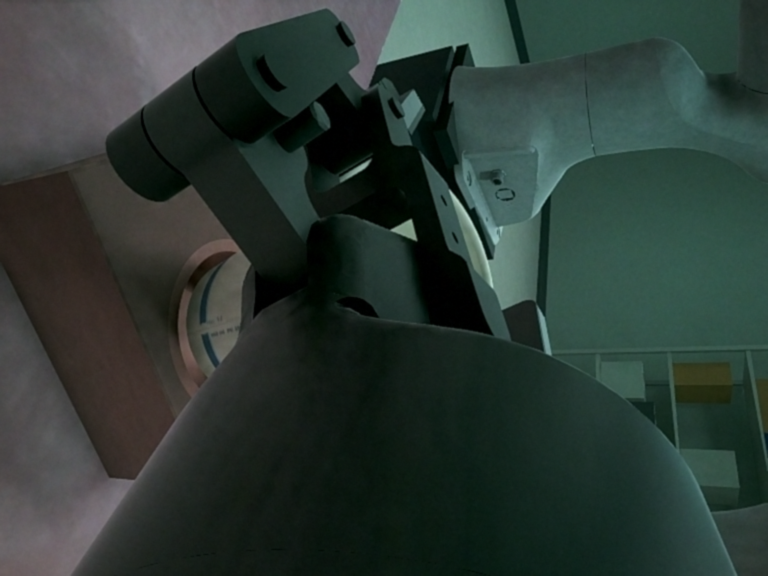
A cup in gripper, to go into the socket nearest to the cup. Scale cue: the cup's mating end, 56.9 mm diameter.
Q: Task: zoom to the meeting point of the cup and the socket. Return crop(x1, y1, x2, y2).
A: crop(40, 200, 300, 460)
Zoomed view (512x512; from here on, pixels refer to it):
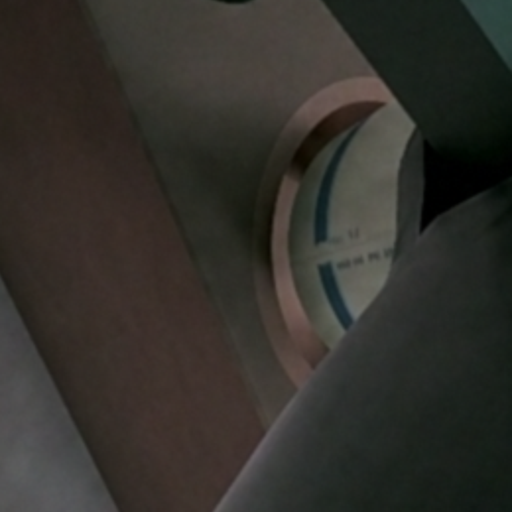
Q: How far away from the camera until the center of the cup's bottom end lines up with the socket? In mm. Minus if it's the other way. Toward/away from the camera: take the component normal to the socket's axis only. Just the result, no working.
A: 4.1
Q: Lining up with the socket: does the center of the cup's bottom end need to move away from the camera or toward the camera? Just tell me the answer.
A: away
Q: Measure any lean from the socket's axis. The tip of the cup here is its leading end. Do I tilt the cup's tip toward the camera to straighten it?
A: Yes.
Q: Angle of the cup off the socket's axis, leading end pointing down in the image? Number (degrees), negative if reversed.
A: 7
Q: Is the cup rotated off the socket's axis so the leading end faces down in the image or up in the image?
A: down
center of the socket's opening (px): (382,249)
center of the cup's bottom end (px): (415,250)
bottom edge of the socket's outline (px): (388,399)
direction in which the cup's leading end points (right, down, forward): [-0.71, 0.19, 0.68]
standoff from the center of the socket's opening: 11.0 mm
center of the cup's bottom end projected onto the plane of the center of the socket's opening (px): (369,252)
